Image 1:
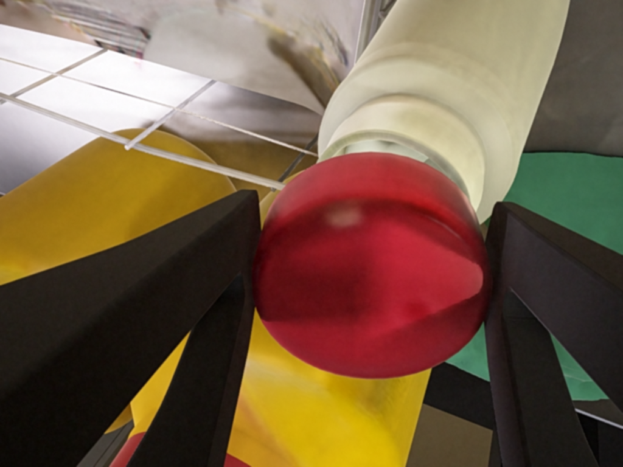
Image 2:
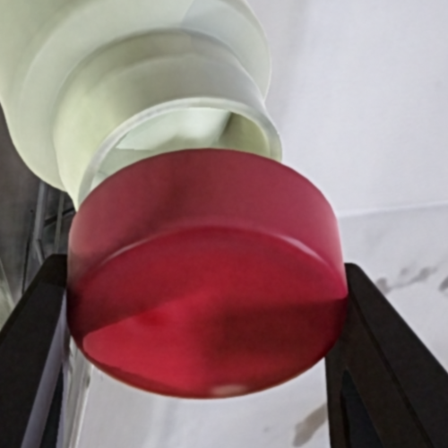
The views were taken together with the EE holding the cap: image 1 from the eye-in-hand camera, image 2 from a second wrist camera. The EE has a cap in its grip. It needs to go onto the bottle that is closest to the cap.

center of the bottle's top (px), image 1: (384, 208)
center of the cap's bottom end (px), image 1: (369, 250)
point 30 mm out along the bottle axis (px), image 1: (333, 309)
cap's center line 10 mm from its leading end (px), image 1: (368, 285)
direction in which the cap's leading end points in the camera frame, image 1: [0.10, -0.55, 0.83]
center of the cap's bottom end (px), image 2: (204, 245)
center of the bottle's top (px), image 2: (182, 183)
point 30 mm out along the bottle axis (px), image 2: (248, 333)
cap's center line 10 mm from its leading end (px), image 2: (206, 301)
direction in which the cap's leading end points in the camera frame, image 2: [-0.02, -0.66, 0.75]
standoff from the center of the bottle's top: 14 mm
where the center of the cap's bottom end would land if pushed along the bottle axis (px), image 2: (177, 183)
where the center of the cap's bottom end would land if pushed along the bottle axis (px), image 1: (389, 210)
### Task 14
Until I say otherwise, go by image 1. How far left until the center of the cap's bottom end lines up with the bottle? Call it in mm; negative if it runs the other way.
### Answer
1
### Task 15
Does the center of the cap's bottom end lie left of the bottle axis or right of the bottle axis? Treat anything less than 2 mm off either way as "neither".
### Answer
neither
